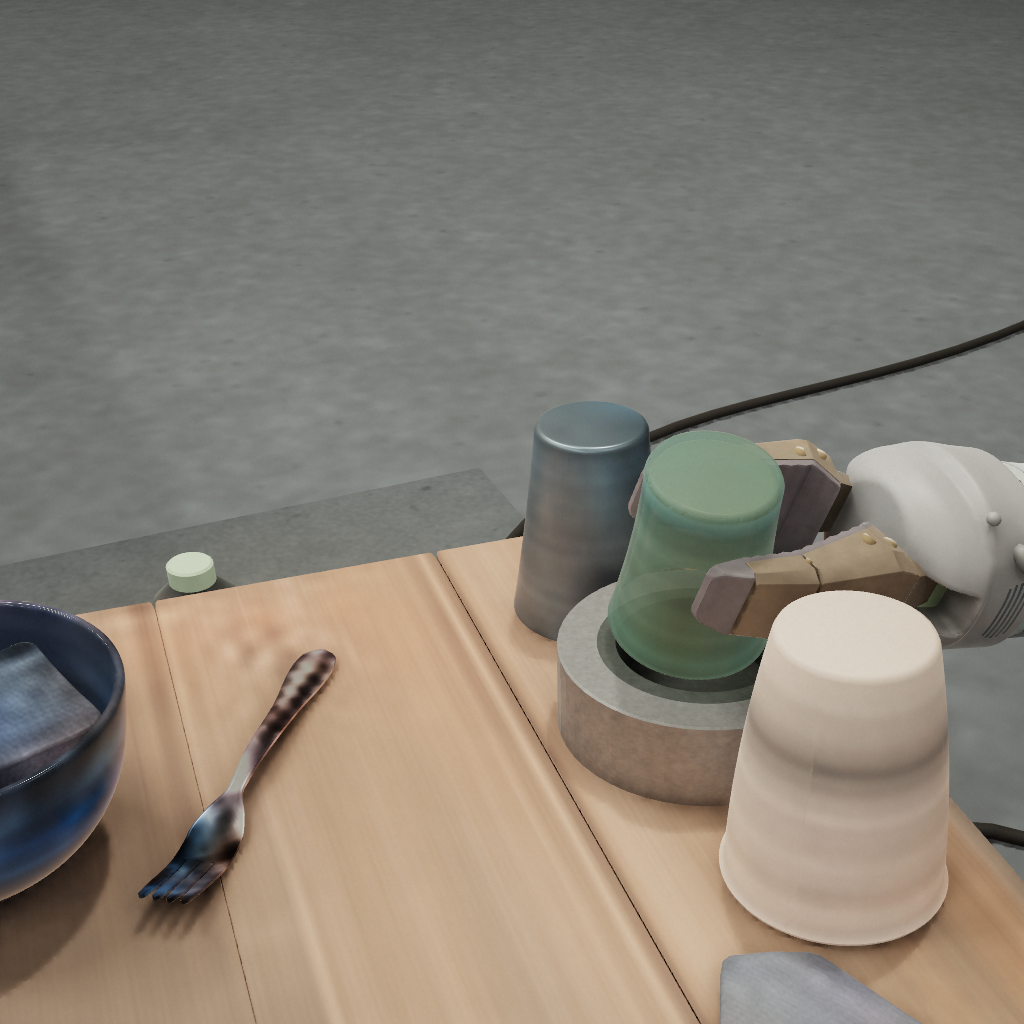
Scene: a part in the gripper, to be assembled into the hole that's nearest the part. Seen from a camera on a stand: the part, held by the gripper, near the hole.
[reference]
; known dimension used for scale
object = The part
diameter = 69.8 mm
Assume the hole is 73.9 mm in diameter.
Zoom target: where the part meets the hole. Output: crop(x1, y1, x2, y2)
crop(530, 390, 890, 750)
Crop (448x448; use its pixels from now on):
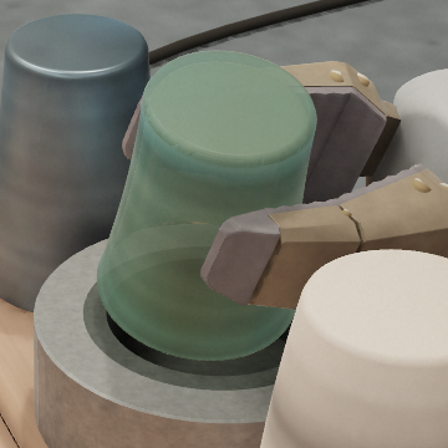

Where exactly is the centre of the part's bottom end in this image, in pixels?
(196,287)

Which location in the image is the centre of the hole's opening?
(212,314)

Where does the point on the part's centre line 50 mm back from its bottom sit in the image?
(216,181)

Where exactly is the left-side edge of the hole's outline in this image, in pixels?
(106,308)

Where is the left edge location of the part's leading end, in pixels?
(96,275)

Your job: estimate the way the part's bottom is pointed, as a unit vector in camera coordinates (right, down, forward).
[-0.06, 0.74, 0.67]

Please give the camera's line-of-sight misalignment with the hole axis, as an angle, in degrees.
57 degrees

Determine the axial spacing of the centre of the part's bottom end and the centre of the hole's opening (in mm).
9.5 mm

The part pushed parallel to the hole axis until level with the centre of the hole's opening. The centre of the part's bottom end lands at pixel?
(195,310)

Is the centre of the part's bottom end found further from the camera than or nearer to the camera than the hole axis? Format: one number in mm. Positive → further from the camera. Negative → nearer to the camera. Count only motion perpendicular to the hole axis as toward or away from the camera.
2.1

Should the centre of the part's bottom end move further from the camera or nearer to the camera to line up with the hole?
Nearer

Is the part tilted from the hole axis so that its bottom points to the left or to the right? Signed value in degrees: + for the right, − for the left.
-6

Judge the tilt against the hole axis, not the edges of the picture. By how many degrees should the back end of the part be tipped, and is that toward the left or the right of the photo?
6°, toward the left.

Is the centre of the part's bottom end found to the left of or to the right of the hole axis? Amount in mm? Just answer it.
Left, 6.0 mm

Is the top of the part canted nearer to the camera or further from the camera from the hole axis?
Nearer
